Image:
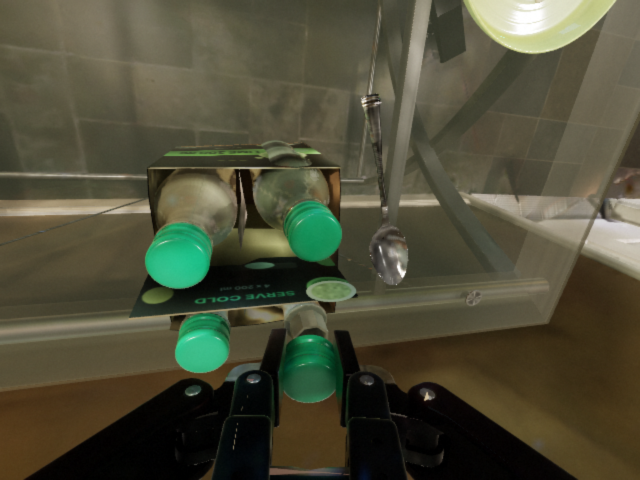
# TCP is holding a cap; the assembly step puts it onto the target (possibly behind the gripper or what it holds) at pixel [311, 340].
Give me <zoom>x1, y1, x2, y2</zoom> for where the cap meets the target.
<zoom>250, 300, 380, 430</zoom>
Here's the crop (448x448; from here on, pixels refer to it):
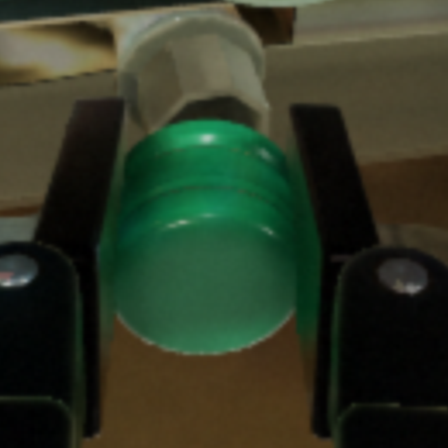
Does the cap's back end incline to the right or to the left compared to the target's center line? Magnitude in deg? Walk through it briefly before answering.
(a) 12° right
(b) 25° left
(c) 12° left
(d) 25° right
Leading end at (204, 187)
10 mm back along its center line: (204, 245)
If it were straight, that would be at (220, 243)
The difference has a component of 16.1 px to the left
At about 7.78 px/mm, that's 16.1 / 7.78 = 2.1 mm
Its back end leans asin(2.1 / 10) = 12° that way, so its leading end points to the right
=> c
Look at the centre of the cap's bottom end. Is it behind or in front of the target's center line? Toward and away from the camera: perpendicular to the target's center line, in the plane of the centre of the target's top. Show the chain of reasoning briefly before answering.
Leading end at (204, 187), target at (210, 139)
Gap along the axis ≈ 17.2 mm
Pushed straight on, it lands at (181, 105)
Its miss has a component of 41.1 px toward the viewer
Scale that way ≈ 4.95 px/mm
Offset = 41.1 / 4.95 = 8.3 mm
=> in front
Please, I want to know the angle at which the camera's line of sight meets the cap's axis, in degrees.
45°
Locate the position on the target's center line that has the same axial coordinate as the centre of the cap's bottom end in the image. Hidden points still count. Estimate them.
(236, 222)
